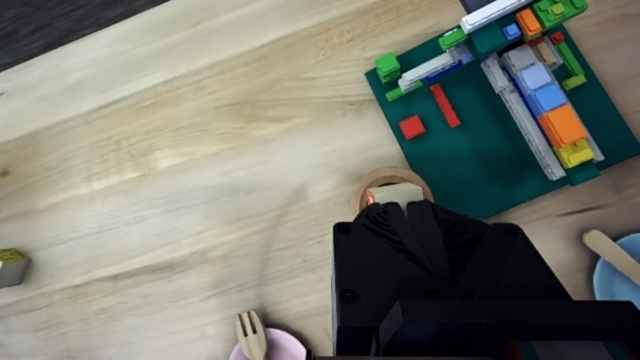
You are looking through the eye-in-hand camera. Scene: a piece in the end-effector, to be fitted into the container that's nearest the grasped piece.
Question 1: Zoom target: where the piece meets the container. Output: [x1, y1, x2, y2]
[340, 160, 450, 270]
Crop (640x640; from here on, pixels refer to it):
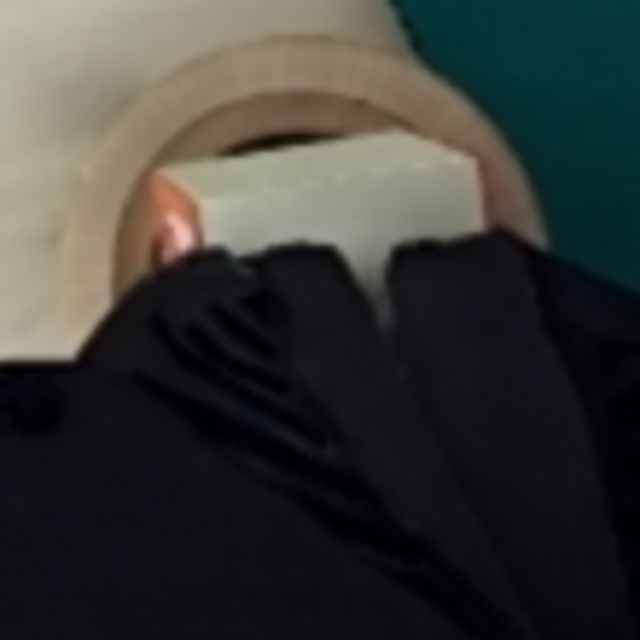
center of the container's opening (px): (297, 273)
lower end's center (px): (296, 271)
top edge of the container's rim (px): (293, 90)
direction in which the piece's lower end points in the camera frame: [-0.01, -0.09, 1.00]
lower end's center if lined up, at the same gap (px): (297, 271)
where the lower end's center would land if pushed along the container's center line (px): (297, 273)
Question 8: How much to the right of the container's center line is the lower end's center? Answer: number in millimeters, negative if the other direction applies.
-0.1
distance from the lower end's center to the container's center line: 0.1 mm
